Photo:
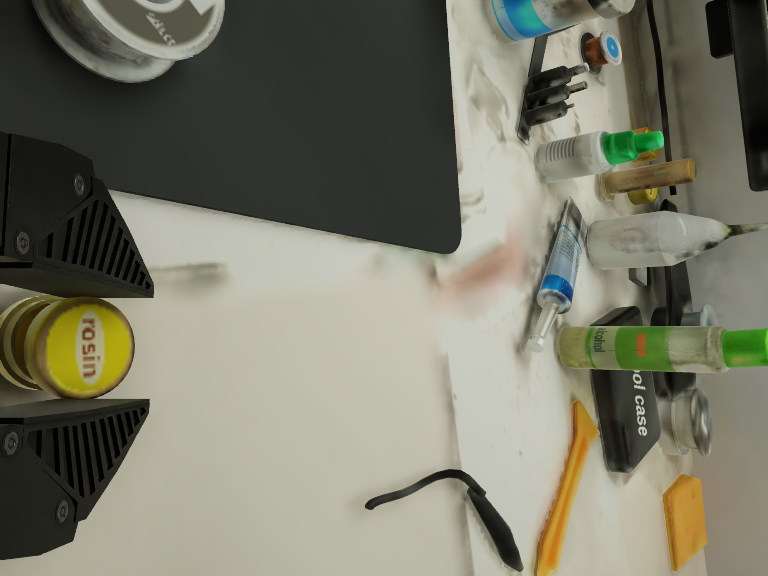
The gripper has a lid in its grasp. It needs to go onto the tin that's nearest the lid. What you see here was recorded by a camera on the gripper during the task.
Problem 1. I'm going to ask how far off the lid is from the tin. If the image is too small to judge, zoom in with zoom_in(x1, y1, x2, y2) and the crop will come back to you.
zoom_in(0, 260, 180, 440)
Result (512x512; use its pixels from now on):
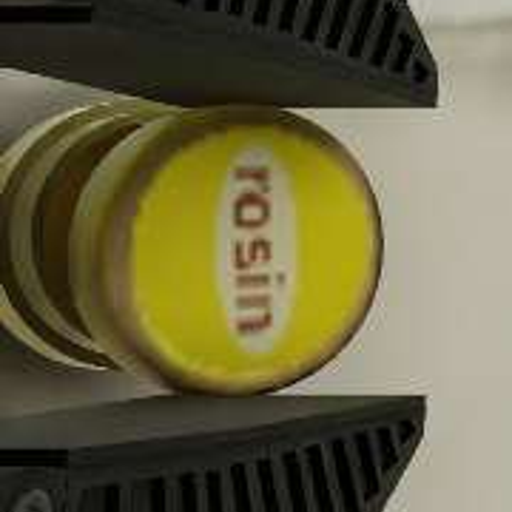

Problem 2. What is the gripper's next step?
Tilt the lid's tail end 3.4° toward the camera, pivoting on its leading end. Shift the lid 2 mm up in the image. Then push it straight on.

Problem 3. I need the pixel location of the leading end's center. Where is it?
(216, 250)

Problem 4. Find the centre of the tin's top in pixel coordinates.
(164, 232)

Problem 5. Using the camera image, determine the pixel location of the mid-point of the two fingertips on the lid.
(302, 250)

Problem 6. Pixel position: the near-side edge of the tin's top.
(30, 240)

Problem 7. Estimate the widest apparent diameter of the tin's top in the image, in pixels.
256

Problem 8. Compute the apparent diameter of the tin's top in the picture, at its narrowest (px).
243

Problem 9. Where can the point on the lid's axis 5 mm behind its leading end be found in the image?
(240, 249)

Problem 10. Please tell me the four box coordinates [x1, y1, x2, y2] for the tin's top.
[30, 109, 285, 356]

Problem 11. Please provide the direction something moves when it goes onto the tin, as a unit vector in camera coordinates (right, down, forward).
[-0.73, 0.08, 0.68]

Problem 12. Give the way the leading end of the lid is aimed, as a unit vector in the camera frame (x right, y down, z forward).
[-0.77, 0.06, 0.63]

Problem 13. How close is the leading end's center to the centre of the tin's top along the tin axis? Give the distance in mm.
13 mm

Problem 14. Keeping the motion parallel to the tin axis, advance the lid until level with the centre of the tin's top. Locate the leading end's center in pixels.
(166, 252)
